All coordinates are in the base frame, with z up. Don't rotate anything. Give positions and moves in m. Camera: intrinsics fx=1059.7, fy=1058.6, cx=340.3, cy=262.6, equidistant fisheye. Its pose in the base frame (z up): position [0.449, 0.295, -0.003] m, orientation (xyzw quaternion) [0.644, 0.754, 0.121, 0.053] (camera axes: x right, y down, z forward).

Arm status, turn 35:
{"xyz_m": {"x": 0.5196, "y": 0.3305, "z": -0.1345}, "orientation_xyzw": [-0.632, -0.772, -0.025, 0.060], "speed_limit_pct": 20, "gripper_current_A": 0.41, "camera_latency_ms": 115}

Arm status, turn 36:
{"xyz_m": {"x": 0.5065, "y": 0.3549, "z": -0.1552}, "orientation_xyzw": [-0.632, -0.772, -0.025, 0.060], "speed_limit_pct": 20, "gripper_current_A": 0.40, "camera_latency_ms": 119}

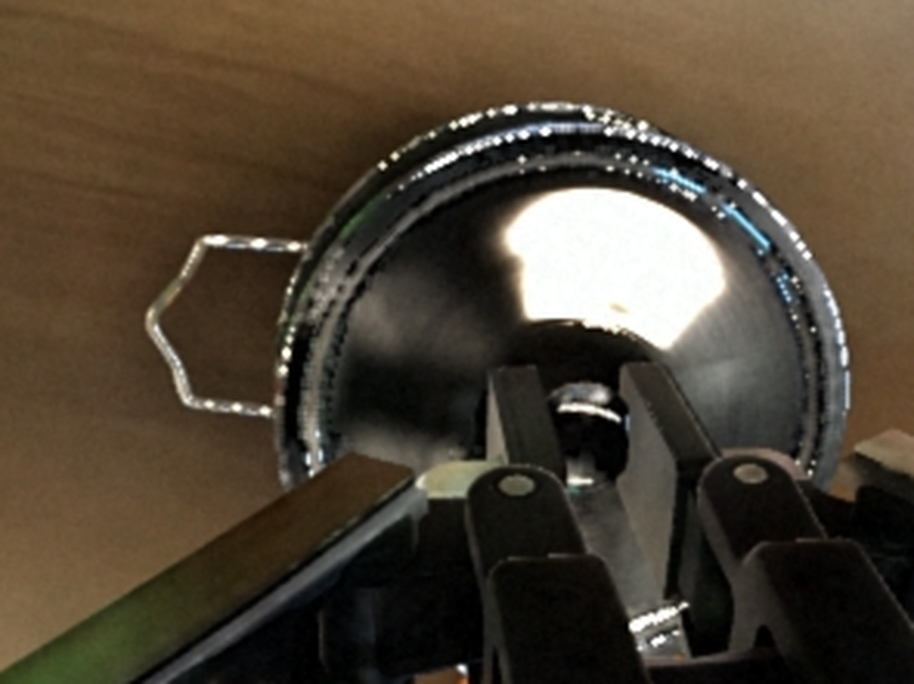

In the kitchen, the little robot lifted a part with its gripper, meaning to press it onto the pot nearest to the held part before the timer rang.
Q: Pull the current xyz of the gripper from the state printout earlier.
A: {"x": 0.5065, "y": 0.3549, "z": -0.1552}
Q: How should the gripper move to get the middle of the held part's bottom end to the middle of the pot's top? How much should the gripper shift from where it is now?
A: {"x": 0.0002, "y": 0.0015, "z": -0.0246}
